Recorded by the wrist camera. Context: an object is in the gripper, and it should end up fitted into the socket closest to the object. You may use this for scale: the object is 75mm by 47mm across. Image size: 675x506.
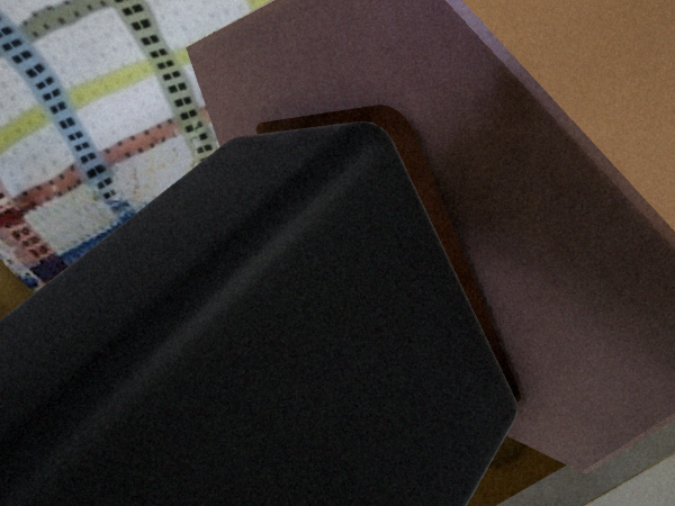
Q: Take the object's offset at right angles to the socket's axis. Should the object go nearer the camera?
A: No

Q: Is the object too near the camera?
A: Yes

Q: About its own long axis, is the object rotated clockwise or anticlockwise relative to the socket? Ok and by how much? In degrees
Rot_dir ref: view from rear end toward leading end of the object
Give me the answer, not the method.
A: 0 deg

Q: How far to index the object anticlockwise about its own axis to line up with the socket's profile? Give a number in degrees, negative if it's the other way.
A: 0

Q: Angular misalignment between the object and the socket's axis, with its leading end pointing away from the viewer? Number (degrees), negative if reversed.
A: -1

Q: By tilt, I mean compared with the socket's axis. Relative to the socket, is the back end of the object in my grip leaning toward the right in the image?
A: Yes

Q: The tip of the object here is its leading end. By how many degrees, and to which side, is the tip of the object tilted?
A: 3° to the left

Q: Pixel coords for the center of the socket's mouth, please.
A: [387, 265]

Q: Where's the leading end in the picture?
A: [383, 269]

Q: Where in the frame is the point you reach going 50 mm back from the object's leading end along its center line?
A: [213, 470]

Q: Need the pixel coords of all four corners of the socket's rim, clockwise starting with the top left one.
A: [249, 124], [401, 101], [526, 408], [379, 346]

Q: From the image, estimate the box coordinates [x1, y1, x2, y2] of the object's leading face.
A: [241, 114, 523, 403]

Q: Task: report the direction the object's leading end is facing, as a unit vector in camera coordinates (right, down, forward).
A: [0.62, -0.66, 0.43]

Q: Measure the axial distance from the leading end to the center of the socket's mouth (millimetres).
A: 3.2 mm

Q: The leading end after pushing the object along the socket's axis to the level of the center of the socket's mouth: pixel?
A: [392, 260]

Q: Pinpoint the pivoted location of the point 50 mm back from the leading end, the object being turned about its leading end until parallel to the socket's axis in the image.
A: [204, 460]
